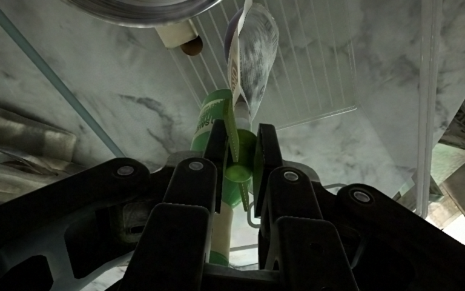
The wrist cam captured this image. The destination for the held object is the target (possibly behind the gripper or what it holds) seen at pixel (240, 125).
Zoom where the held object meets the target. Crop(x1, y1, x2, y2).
crop(200, 80, 300, 180)
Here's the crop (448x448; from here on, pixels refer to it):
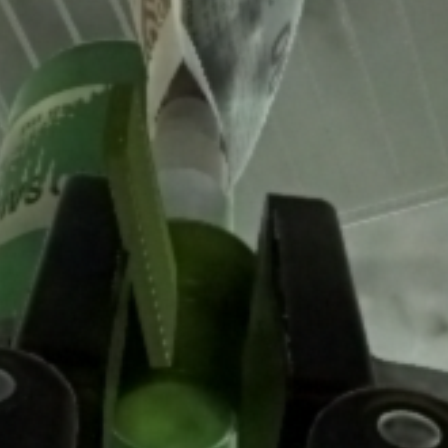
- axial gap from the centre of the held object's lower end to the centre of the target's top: 8 mm
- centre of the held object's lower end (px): [180, 268]
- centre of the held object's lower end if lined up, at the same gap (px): [178, 249]
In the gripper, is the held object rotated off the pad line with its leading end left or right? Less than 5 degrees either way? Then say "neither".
neither
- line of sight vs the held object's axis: 45 degrees
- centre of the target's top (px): [180, 205]
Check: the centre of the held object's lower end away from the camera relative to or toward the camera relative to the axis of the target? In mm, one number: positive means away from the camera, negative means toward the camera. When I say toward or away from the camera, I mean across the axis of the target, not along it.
+2
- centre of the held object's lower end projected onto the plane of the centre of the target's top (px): [183, 223]
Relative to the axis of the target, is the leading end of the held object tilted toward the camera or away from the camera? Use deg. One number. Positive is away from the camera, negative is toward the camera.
-5
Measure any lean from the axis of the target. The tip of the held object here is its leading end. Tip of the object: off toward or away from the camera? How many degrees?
Toward, 5°
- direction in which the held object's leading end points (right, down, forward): [0.07, -0.71, 0.70]
